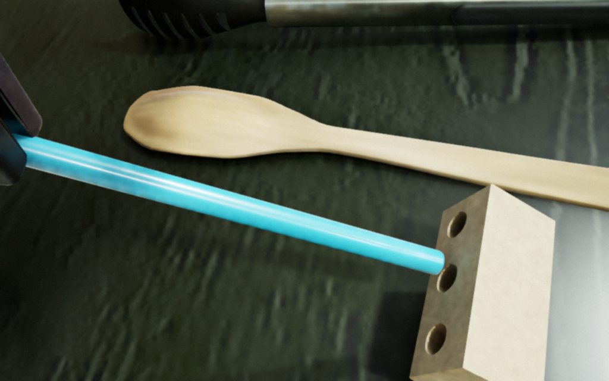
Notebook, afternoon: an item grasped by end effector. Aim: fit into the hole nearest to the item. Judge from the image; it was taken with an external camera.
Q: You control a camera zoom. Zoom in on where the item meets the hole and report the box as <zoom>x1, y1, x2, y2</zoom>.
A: <zoom>360, 200, 490, 330</zoom>
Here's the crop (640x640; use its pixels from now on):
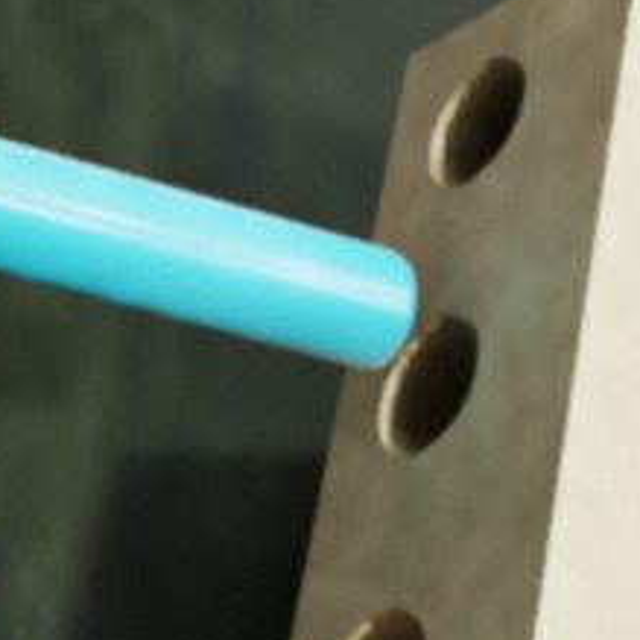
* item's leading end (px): [388, 312]
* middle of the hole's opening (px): [427, 385]
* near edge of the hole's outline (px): [463, 405]
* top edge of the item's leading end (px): [407, 253]
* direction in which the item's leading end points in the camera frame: [0.92, 0.27, 0.30]
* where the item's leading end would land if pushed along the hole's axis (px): [428, 333]
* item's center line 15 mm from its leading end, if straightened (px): [179, 199]
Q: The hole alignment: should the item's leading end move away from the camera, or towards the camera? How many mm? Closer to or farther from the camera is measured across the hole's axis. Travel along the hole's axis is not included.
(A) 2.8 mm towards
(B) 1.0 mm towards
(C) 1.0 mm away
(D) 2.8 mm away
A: A
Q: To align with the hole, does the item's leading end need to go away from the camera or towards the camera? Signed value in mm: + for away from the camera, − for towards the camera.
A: -2.8
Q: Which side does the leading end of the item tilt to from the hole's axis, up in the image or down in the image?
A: up
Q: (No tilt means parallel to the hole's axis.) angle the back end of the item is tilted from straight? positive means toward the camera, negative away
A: +5°
